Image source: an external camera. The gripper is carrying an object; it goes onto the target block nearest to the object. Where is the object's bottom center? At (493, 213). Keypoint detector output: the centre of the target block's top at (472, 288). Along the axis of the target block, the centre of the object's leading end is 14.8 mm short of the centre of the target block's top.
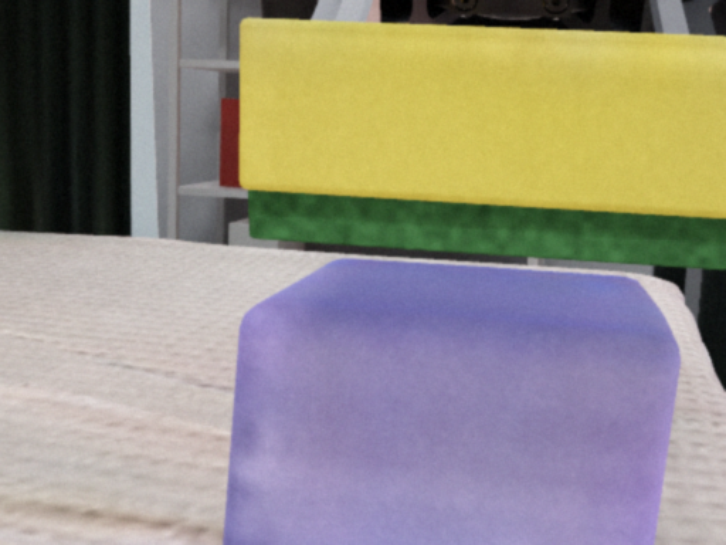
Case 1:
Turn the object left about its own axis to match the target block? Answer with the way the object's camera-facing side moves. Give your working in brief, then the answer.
Across its bottom, its midline runs from (311, 201) to (685, 225)
Matched to the target block, that would run from (313, 200) to (687, 226)
So it's rolled about 3° right
Answer: yes
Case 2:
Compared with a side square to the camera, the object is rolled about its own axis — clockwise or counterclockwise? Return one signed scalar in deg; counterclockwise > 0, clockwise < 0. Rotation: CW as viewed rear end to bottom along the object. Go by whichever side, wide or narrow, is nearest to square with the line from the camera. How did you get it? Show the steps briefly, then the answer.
Across its bottom, its midline runs from (311, 201) to (685, 225)
Square to the camera, that would run from (310, 202) to (685, 225)
So it's rolled about 1° clockwise
Answer: -1
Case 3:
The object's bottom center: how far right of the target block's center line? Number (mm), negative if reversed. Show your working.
Bottom at (493, 213), target block at (472, 288)
Gap along the axis ≈ 14.8 mm
Pushed straight on, it lands at (489, 293)
Its miss has a component of 17.3 px right
Scale that way ≈ 5.42 px/mm
Offset = 17.3 / 5.42 = 3.2 mm
Answer: 3.2
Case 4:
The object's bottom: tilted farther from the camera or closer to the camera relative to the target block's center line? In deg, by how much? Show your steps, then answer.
If it were straight, the object would be seen about 85° from end-on
It's seen about 83° from end-on
Its rear end leans 85 - 83 = 2° closer to the camera, so its bottom points farther from the camera
Answer: 2° farther
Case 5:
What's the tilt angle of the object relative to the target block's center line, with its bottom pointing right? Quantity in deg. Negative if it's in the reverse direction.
-1
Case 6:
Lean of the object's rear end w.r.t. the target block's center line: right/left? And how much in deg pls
1° right
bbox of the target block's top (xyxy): [241, 253, 678, 341]
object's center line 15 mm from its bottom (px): (499, 129)
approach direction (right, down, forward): [-0.04, 0.99, 0.16]
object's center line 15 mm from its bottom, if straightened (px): (498, 129)
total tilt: 2°
